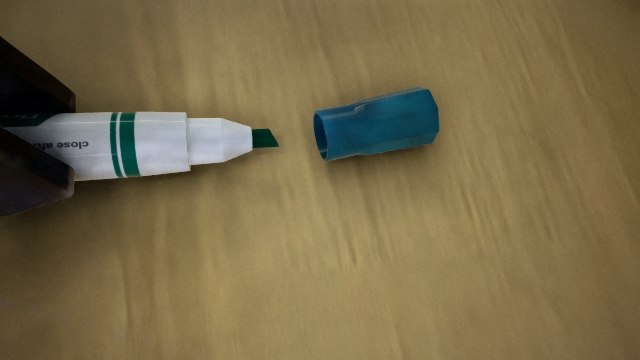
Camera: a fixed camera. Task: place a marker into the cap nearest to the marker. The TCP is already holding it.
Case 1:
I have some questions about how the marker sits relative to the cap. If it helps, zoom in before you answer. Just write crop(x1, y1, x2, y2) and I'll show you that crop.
crop(190, 50, 360, 220)
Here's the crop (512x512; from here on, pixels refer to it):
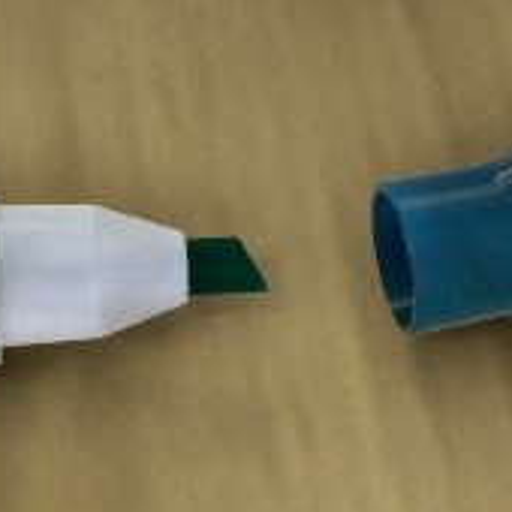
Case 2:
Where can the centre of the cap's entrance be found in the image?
(392, 259)
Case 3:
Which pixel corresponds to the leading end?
(267, 272)
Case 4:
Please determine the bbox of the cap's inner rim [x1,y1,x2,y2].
[372, 190, 414, 327]
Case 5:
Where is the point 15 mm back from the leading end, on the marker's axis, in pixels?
(102, 280)
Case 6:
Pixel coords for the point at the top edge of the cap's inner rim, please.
(379, 191)
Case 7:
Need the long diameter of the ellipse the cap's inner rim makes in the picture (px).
139
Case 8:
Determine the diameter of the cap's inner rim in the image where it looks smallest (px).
32
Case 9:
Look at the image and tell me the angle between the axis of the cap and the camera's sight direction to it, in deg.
76.8
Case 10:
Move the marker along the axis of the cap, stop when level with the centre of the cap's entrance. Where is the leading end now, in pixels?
(387, 248)
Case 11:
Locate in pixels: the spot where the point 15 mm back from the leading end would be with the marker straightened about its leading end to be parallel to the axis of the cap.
(106, 304)
